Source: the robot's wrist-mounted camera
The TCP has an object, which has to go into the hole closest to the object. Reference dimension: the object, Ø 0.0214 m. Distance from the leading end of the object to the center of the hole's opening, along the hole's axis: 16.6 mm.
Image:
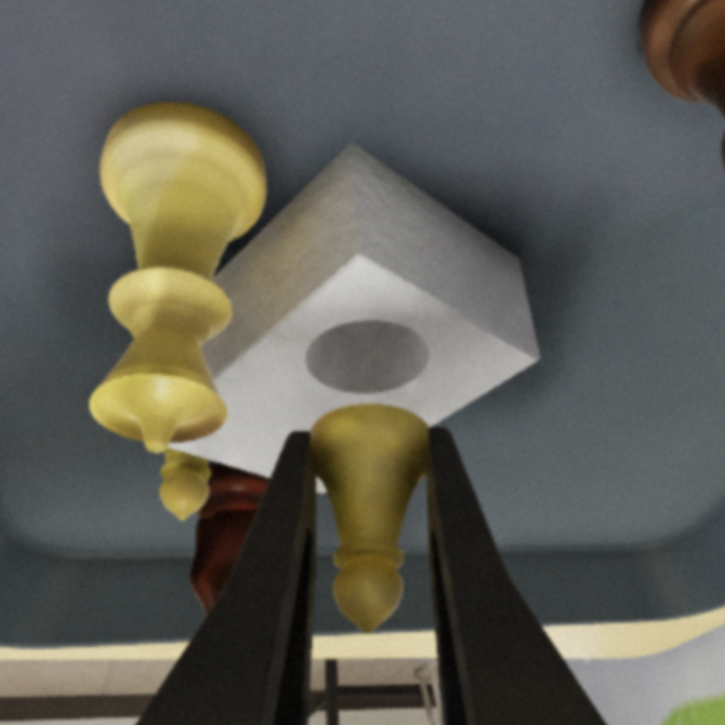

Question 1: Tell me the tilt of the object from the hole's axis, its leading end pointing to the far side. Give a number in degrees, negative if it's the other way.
+1
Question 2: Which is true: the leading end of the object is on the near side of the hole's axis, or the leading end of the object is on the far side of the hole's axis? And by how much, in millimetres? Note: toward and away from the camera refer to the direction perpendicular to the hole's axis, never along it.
0 mm
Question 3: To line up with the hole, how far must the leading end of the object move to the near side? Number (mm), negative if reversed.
0
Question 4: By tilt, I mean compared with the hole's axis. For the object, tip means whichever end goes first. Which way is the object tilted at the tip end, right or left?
Right
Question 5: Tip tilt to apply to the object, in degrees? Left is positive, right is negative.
+4°
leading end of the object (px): (371, 435)
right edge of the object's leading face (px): (432, 435)
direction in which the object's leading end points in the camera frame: [-0.05, -0.83, 0.56]
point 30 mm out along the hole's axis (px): (377, 505)
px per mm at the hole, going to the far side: 3.2
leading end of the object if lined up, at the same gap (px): (373, 436)
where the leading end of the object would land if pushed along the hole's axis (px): (366, 358)
